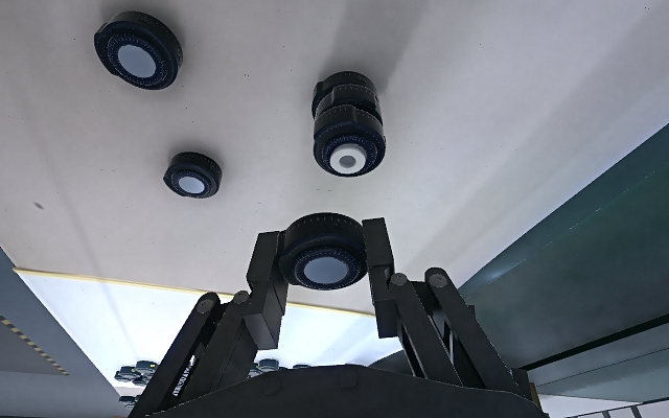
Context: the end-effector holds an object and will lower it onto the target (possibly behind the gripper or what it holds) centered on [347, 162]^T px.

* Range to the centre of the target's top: 14.4 cm

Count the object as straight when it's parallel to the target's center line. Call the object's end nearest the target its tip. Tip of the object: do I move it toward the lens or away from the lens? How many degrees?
Toward the lens, 7.9°
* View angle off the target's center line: 44.5 degrees

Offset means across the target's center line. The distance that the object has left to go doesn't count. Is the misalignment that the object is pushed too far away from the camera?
Yes

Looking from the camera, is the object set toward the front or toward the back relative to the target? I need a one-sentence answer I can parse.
It is set toward the back.
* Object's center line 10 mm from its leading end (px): [323, 266]
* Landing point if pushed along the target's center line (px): [325, 165]
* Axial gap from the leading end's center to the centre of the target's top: 36.6 mm
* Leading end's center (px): [323, 242]
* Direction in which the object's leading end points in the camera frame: [-0.02, -0.69, 0.72]

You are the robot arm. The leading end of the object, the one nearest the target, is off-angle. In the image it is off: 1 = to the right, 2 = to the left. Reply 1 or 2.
2

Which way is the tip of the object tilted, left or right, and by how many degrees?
Left, 1.8 degrees
